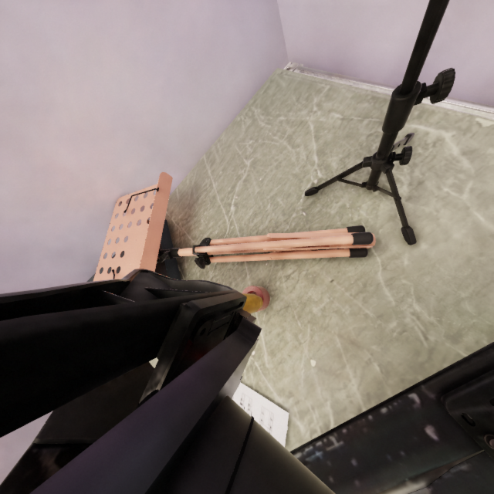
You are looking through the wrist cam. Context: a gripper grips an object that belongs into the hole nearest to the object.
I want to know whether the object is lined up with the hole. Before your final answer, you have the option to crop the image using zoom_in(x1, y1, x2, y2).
zoom_in(220, 250, 320, 350)
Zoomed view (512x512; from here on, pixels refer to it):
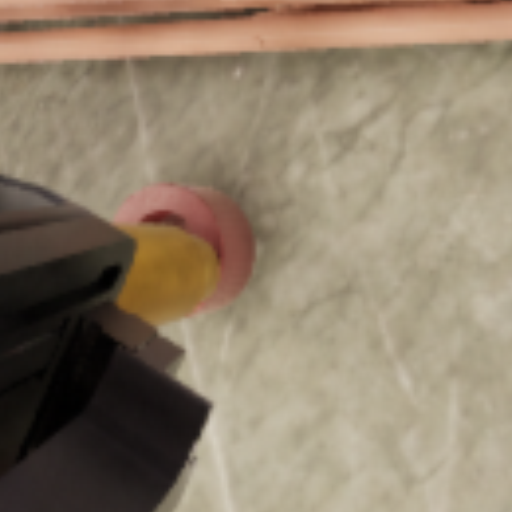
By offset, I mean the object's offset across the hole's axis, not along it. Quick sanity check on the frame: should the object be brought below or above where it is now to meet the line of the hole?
Above
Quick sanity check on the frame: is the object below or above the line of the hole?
Below
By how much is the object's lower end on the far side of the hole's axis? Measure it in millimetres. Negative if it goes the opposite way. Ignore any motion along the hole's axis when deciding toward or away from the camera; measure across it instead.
-10.7
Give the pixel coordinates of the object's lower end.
[190, 269]
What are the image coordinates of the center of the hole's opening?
[162, 250]
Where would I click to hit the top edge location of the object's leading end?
[186, 235]
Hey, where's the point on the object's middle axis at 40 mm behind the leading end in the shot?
[138, 276]
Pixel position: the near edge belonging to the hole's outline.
[197, 246]
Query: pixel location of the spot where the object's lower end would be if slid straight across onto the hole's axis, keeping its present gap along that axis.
[161, 250]
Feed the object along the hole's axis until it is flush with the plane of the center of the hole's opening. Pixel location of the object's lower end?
[191, 269]
